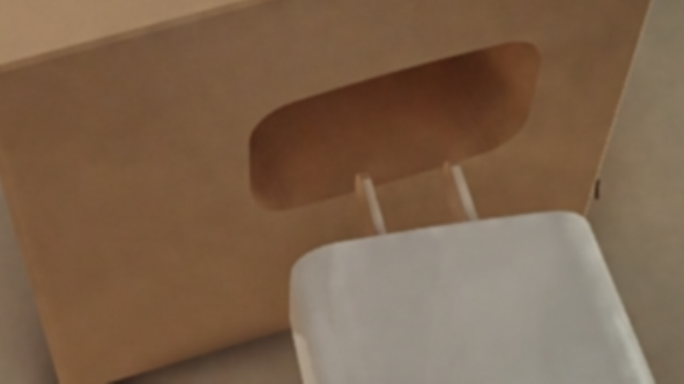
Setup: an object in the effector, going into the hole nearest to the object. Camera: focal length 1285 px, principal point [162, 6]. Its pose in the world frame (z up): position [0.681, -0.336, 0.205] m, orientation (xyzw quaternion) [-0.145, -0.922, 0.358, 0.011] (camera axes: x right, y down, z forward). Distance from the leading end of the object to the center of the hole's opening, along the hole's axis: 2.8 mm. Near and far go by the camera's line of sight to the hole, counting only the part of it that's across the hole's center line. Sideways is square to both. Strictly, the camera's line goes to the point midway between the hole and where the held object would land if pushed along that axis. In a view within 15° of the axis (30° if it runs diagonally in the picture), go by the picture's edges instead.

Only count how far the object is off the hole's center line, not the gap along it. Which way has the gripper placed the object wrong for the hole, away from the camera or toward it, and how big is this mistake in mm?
Away from the camera, 7.1 mm.
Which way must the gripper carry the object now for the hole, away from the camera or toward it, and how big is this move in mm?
Toward the camera, 7.1 mm.
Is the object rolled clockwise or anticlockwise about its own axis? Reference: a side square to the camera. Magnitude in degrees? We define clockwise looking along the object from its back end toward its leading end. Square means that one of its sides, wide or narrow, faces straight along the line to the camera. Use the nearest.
Clockwise, 14°
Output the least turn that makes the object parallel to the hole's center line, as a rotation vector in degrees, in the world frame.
[0, 0, 9]
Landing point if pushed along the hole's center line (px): [396, 157]
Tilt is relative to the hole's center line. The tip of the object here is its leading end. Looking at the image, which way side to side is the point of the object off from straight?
Right
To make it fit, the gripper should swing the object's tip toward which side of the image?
Left
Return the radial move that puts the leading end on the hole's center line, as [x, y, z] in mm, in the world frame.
[0.7, 0.0, 7.2]
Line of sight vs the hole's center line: 58°
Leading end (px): [404, 172]
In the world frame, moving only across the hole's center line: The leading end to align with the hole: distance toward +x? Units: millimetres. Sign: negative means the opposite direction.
0.7
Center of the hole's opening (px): [394, 129]
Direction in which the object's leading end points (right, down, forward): [-0.13, -0.73, 0.67]
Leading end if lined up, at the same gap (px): [402, 144]
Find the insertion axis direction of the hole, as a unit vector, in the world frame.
[0.00, -1.00, 0.00]
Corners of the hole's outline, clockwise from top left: [247, 112], [548, 28], [522, 143], [251, 222]
